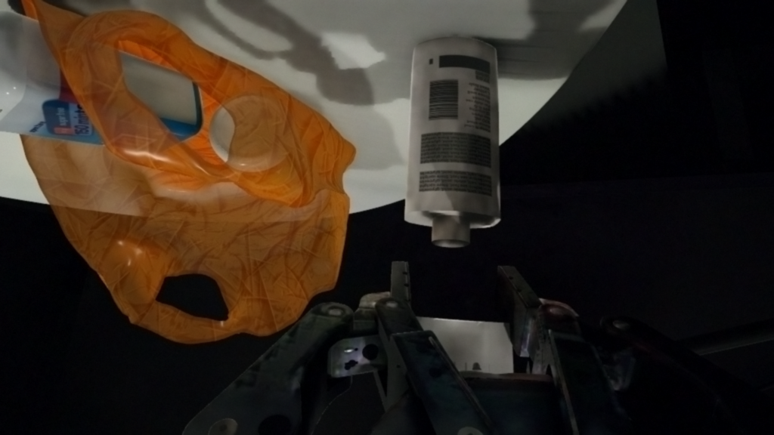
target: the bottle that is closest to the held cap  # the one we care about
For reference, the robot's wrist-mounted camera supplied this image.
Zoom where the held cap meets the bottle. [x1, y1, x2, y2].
[360, 190, 570, 400]
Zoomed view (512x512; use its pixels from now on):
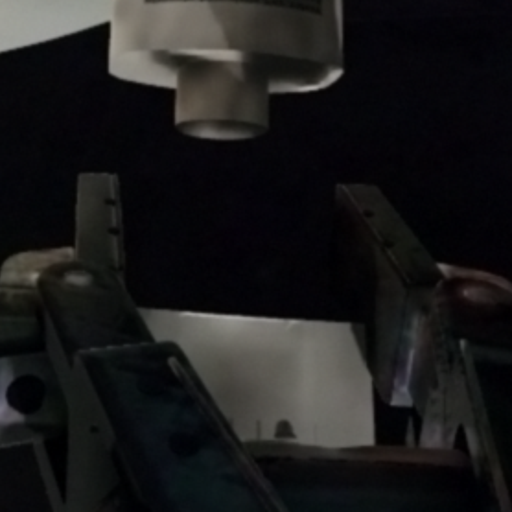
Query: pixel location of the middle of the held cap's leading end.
[230, 314]
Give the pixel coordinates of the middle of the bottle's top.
[221, 129]
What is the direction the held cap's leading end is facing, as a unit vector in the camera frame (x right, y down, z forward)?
[0.07, -0.96, 0.27]
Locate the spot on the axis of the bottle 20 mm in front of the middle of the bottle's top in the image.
[219, 233]
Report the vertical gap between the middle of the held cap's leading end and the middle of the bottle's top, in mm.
34.9
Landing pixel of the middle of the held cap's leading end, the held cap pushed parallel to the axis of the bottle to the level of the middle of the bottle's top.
[232, 119]
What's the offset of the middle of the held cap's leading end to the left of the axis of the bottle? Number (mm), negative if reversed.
-2.1
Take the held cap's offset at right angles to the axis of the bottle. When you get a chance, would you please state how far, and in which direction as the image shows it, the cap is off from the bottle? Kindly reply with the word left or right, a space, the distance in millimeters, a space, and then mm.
right 2.1 mm
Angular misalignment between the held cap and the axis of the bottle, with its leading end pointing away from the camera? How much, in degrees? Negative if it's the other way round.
0
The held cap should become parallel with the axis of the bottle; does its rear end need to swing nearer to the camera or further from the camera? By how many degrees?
0°
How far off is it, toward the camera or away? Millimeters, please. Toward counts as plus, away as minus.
+9.4 mm
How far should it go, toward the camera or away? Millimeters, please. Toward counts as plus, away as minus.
-9.4 mm
